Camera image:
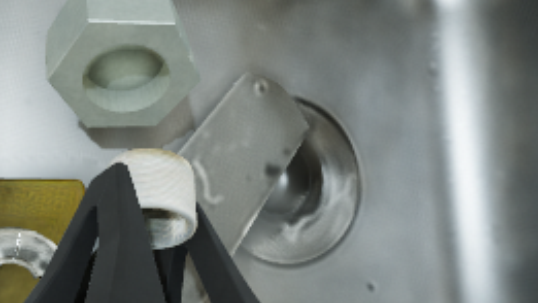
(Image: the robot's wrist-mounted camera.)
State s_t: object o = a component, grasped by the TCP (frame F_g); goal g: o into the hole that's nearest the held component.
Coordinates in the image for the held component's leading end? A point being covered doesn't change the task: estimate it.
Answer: (149, 174)

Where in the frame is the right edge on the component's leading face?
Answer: (193, 173)

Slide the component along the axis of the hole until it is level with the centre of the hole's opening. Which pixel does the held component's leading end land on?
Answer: (135, 97)

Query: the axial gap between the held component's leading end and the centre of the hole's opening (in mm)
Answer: 37.5 mm

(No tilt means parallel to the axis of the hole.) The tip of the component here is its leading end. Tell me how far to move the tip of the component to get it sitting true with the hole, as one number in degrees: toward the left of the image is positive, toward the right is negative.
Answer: 8.9°

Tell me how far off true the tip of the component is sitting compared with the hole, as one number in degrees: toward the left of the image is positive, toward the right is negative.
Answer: -8.9°

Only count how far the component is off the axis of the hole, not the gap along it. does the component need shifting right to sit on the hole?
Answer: no

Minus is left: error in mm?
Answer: 2.4 mm

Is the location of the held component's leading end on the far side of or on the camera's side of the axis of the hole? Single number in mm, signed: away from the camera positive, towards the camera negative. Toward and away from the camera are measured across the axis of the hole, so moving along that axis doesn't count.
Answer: 8.9

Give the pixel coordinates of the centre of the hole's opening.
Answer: (126, 80)
